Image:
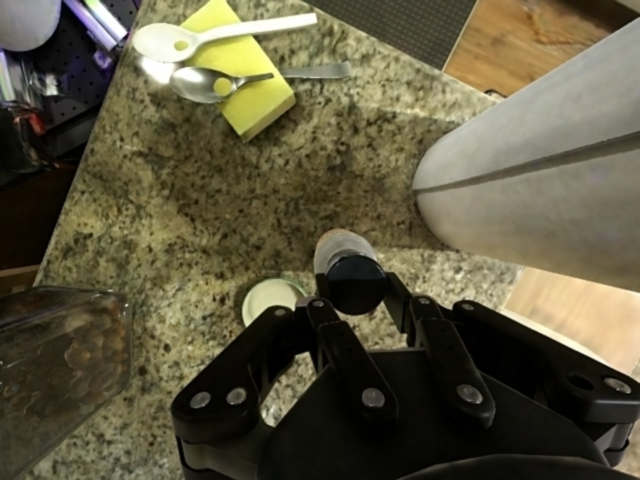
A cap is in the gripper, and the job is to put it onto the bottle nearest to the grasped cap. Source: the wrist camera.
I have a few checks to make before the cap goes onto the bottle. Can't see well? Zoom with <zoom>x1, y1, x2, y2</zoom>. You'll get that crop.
<zoom>310, 220, 420, 330</zoom>
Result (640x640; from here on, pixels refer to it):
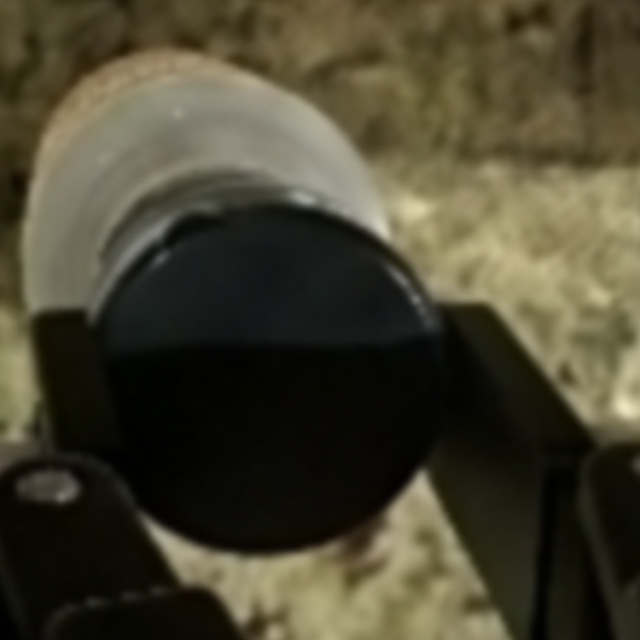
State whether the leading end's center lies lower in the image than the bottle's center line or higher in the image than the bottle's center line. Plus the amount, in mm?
lower, 4.9 mm
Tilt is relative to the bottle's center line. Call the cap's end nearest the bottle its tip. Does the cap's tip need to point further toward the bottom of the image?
Yes
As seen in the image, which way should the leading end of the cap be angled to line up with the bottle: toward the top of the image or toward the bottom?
bottom
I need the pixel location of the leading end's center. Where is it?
[248, 346]
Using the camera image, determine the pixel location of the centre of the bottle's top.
[225, 295]
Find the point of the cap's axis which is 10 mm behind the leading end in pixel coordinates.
[263, 376]
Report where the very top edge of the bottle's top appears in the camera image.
[226, 163]
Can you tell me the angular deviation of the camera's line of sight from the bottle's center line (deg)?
14°
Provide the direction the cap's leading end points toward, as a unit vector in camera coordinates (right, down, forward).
[-0.03, -0.18, 0.98]
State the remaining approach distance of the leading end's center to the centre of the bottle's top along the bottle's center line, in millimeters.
Can't tell exactly from nearly end-on: probably 0 to 12 mm. A look from the side would help.
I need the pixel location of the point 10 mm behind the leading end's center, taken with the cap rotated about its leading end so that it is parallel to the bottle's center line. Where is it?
[260, 369]
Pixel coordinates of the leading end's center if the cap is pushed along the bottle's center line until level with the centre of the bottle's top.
[243, 335]
